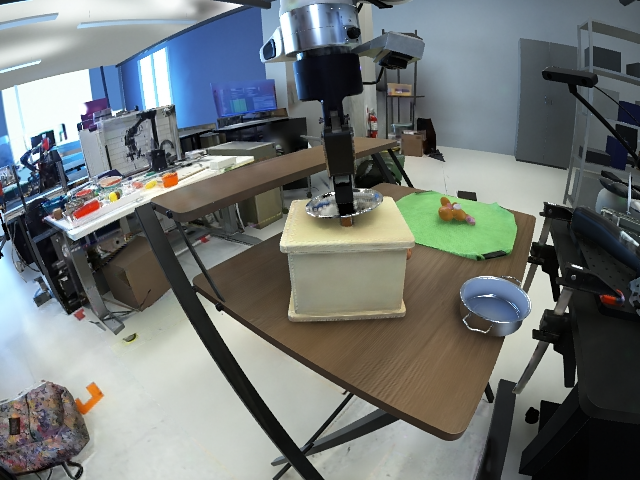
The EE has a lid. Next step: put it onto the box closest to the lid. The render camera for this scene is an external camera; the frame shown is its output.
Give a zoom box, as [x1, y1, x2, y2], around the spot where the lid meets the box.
[240, 90, 460, 310]
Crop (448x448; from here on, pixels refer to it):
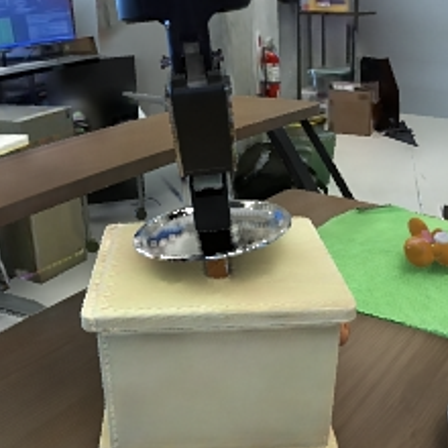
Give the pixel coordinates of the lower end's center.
(212, 231)
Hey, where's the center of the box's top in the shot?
(213, 258)
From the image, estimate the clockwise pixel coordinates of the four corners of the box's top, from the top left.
(105, 223), (308, 216), (360, 307), (78, 318)
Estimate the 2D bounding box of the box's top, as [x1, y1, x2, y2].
[78, 216, 360, 318]
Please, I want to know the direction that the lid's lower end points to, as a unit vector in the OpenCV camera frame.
[0.17, 0.88, 0.44]
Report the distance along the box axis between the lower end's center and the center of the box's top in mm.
17.4 mm
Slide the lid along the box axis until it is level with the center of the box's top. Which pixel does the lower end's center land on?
(213, 257)
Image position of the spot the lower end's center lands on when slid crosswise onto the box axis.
(212, 232)
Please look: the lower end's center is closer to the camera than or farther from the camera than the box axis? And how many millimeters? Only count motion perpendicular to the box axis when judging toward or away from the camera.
Unclear from this view: probably between 8.0 mm closer and 6.0 mm farther. I'd look again from closer, or from another side.
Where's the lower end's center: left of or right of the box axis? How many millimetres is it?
left, 0.2 mm
